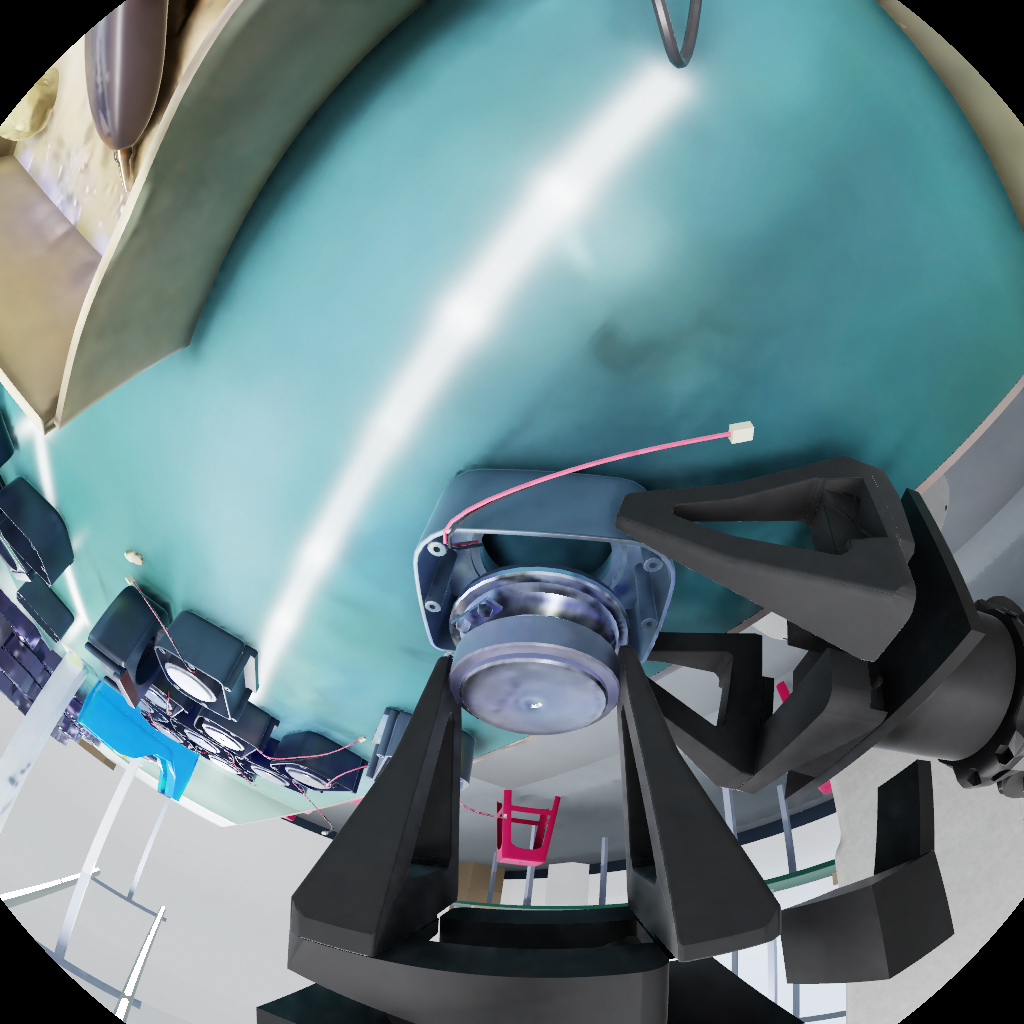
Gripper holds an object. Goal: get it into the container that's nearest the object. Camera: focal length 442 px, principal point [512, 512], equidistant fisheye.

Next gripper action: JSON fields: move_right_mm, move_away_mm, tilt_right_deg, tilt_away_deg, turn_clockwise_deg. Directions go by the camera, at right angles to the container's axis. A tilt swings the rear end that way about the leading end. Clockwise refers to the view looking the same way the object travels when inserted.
{"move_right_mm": -0.1, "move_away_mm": 0.1, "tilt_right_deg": 0, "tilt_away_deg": 2, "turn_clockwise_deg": 0}
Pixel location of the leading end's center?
[539, 628]
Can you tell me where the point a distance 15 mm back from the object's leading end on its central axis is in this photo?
[535, 669]
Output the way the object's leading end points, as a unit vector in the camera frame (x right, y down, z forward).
[0.11, -0.56, 0.82]
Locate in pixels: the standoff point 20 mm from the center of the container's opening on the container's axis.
[536, 659]
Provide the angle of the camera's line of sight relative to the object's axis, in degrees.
50
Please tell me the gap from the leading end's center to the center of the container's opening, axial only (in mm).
9
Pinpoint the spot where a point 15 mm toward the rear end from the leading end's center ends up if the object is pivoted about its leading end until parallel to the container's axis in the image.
[535, 670]
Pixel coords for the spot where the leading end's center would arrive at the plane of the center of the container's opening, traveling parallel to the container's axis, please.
[541, 607]
